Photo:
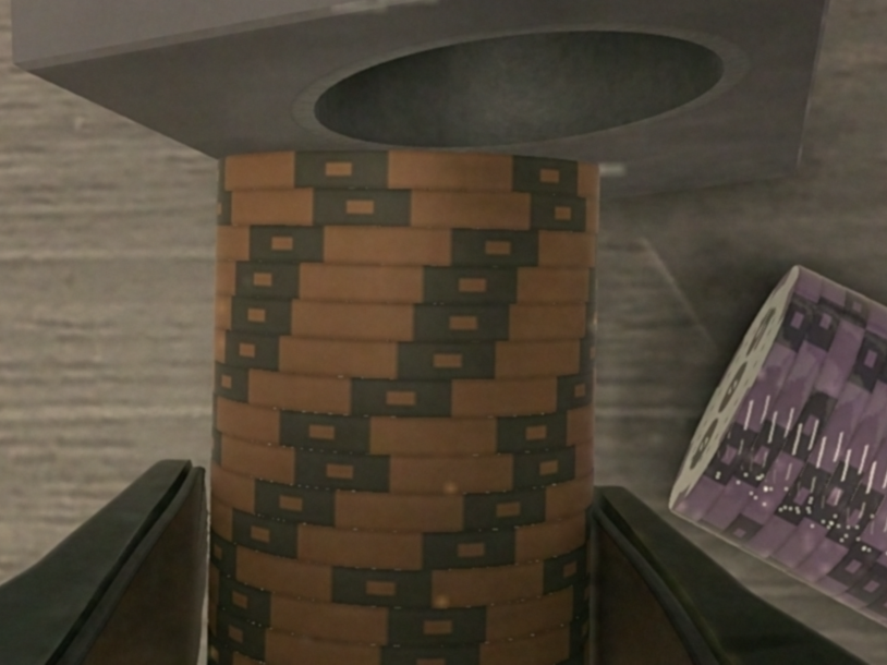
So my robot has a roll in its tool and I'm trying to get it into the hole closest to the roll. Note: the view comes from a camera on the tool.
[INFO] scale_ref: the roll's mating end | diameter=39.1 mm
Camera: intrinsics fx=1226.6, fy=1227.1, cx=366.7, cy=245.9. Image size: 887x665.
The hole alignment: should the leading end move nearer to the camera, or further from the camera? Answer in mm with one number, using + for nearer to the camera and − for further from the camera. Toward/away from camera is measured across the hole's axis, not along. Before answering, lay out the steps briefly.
Leading end at x=407, y=165, hole at x=515, y=98
Gap along the axis ≈ 6.9 mm
Pushed straight in, it lands at x=402, y=101
Its miss has a component of 8.0 px nearer to the camera
Scale that way ≈ 2.52 px/mm
Offset = 8.0 / 2.52 = 3.2 mm
Answer: -3.2
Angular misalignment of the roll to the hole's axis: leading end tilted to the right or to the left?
right
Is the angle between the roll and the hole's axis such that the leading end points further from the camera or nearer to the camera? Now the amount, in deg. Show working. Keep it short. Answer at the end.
If it were straight, the roll would be seen about 78° from end-on
It's seen about 86° from end-on
Its rear end leans 86 - 78 = 8° further from the camera, so its leading end points nearer to the camera
Answer: 8° nearer
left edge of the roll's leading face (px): x=221, y=162
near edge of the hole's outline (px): x=520, y=34
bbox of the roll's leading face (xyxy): [217, 149, 599, 177]
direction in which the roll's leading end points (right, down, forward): [0.02, -1.00, 0.00]
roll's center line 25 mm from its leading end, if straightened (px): x=427, y=408
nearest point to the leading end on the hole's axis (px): x=521, y=161
